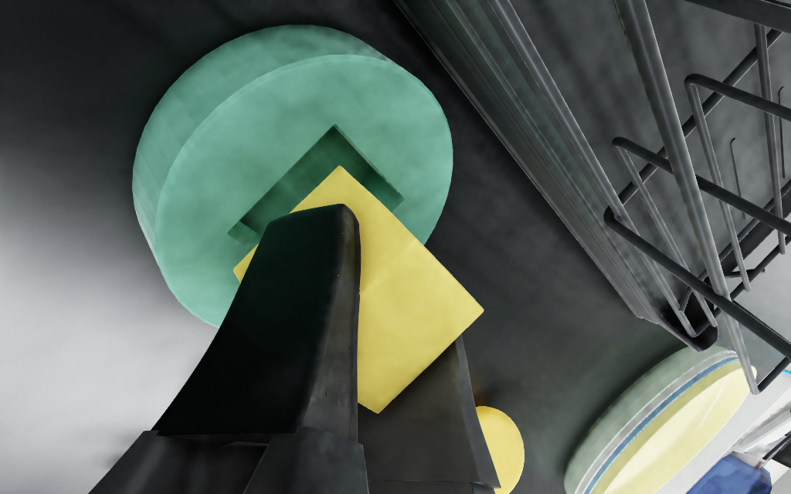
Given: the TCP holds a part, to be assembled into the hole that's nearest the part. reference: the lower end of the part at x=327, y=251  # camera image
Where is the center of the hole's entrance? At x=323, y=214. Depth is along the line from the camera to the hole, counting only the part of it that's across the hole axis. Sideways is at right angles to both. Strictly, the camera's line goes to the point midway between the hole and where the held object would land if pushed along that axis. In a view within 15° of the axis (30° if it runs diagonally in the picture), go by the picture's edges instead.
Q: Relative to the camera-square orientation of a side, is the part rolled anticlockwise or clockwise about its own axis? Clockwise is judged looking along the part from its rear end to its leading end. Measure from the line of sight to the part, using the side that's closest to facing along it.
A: anticlockwise
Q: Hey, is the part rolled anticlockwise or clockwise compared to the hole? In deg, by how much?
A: 1° clockwise
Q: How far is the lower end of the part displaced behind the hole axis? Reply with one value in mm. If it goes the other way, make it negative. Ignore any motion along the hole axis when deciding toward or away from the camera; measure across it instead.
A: 3.4
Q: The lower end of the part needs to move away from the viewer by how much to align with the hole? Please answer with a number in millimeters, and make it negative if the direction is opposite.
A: -3.4
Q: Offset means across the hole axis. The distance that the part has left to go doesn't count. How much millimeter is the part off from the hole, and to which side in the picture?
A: 5.2 mm to the left
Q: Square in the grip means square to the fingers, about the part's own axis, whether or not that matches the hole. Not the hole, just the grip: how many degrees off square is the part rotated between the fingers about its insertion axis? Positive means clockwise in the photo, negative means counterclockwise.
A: 4°
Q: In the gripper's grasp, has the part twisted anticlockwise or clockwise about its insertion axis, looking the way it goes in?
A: Clockwise
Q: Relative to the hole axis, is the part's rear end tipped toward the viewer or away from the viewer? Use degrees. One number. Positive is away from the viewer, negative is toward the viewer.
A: -3
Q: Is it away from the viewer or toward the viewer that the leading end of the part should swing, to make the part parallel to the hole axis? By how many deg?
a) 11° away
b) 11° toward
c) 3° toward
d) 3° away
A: c
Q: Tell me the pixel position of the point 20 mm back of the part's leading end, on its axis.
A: x=365, y=297
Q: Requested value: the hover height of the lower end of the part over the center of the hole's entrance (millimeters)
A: 7.5
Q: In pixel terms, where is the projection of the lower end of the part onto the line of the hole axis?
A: x=337, y=230
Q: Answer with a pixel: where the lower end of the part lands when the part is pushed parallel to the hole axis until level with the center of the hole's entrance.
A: x=314, y=234
